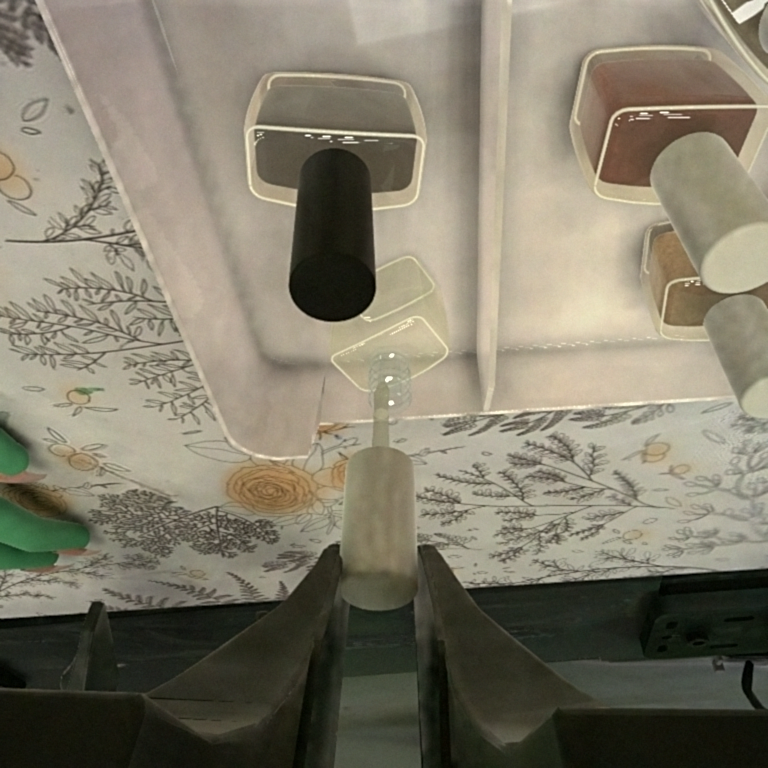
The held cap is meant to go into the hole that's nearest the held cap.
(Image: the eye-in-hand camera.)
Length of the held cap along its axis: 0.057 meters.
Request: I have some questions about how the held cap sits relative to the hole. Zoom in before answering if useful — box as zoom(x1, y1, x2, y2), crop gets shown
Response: zoom(290, 360, 470, 540)
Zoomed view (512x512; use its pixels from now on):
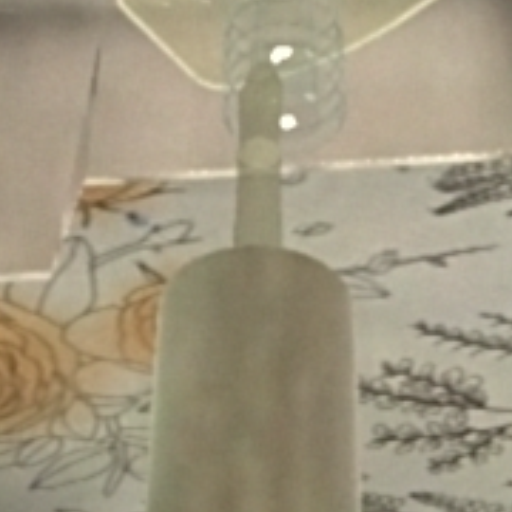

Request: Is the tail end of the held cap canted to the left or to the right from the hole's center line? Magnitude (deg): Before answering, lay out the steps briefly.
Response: Leading end at (261, 71)
30 mm back along its center line: (256, 338)
If it were straight, that would be at (262, 355)
The difference has a component of 6.4 px to the left
At about 12.84 px/mm, that's 6.4 / 12.84 = 0.5 mm
Its tail end leans asin(0.5 / 30) = 1° that way, so its leading end points to the right
Final answer: Left, 1°

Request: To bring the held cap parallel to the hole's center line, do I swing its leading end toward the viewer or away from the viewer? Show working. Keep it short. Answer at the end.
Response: If it were straight, the held cap would be seen about 48° from end-on
It's seen about 44° from end-on
Its tail end leans 48 - 44 = 4° toward the viewer, so its leading end points away from the viewer
Final answer: Toward

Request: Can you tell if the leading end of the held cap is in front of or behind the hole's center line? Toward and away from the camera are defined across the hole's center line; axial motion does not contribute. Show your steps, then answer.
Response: Leading end at (261, 71), hole at (285, 120)
Gap along the axis ≈ 0.5 mm
Pushed straight in, it lands at (261, 67)
Its miss has a component of 53.3 px toward the viewer
Scale that way ≈ 7.32 px/mm
Offset = 53.3 / 7.32 = 7.3 mm
Final answer: In front
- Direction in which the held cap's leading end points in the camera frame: [0.01, -0.69, 0.73]
